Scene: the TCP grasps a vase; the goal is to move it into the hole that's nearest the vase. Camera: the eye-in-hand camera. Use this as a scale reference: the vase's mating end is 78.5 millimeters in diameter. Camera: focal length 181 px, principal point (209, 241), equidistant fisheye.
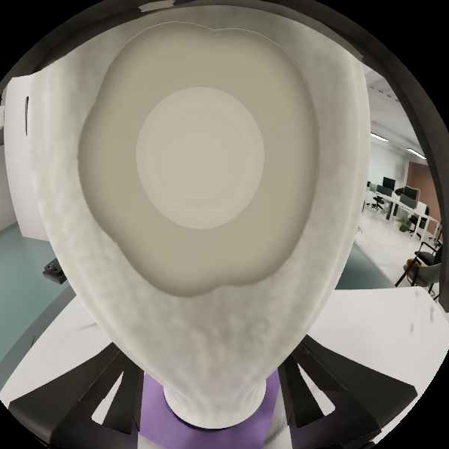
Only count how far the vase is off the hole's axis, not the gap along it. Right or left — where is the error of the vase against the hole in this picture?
Right
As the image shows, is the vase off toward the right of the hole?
Yes
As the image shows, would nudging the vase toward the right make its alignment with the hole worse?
Yes
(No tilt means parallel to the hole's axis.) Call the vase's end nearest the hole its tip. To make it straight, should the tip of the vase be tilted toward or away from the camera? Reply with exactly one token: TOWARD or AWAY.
AWAY
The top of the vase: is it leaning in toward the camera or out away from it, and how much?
Out away from the camera, 5 degrees
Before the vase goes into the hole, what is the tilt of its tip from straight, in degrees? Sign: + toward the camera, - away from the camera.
+5°
